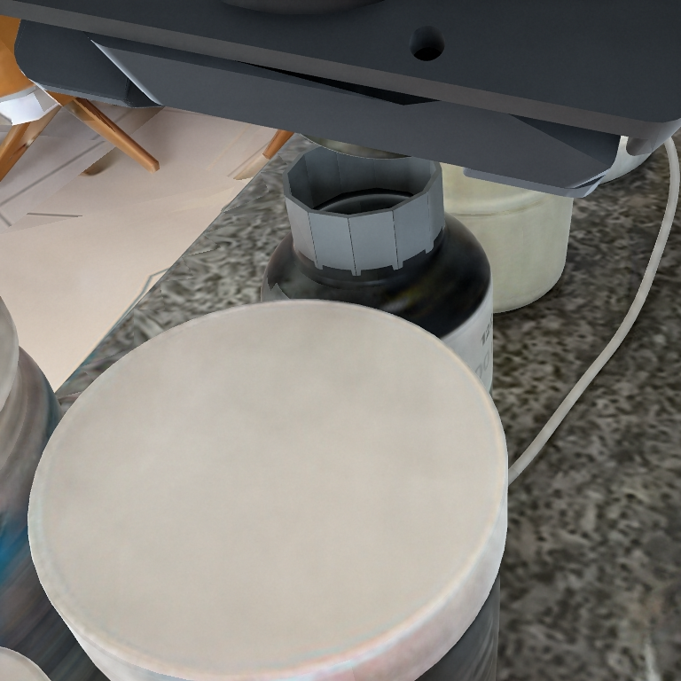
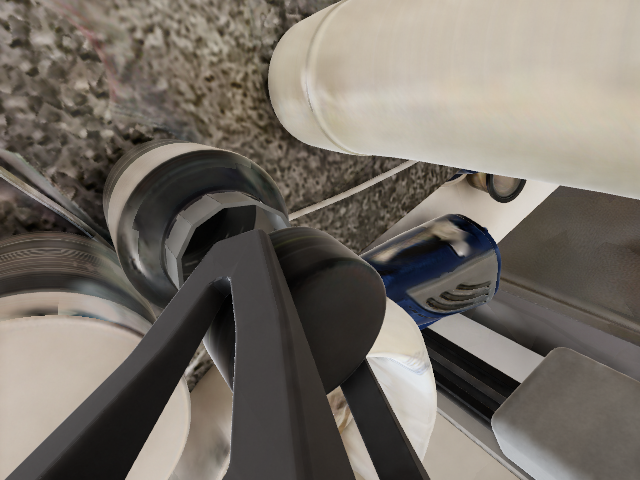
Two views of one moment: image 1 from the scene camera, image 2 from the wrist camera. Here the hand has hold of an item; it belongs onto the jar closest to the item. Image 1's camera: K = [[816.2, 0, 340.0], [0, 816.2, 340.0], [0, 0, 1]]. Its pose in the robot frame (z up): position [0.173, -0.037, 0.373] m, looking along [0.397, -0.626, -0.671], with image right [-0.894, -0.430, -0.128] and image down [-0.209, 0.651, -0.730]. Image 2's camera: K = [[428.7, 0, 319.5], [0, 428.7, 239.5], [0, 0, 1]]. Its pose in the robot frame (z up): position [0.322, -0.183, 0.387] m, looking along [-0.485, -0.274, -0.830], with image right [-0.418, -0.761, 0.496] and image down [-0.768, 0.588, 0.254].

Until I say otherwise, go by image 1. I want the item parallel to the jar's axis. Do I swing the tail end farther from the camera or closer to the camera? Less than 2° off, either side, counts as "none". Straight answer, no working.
farther
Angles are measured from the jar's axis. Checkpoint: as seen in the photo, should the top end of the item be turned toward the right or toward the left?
left
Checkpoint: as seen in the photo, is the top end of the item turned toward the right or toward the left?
right
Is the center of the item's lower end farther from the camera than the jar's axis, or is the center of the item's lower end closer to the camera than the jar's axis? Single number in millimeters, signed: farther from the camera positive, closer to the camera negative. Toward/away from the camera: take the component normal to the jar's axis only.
-2.4
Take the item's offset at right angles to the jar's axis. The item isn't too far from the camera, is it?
No, it isn't.
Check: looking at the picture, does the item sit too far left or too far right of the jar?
Too far right
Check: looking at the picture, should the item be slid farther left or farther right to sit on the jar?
Farther left
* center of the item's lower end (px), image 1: [374, 99]
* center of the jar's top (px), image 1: [360, 171]
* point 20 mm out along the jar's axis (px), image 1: [350, 98]
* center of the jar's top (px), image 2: [242, 263]
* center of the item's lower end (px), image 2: [278, 299]
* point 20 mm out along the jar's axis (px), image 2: [267, 285]
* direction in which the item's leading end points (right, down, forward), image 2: [-0.55, -0.44, 0.71]
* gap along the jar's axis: 20.0 mm
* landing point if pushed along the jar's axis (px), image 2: [252, 276]
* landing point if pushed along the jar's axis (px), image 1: [382, 173]
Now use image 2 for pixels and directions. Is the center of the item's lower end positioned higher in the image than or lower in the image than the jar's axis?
lower
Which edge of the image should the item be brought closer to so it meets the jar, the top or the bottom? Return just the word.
top
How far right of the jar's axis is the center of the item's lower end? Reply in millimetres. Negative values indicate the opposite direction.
3.2
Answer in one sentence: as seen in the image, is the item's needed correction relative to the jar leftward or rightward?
Its needed correction is leftward.
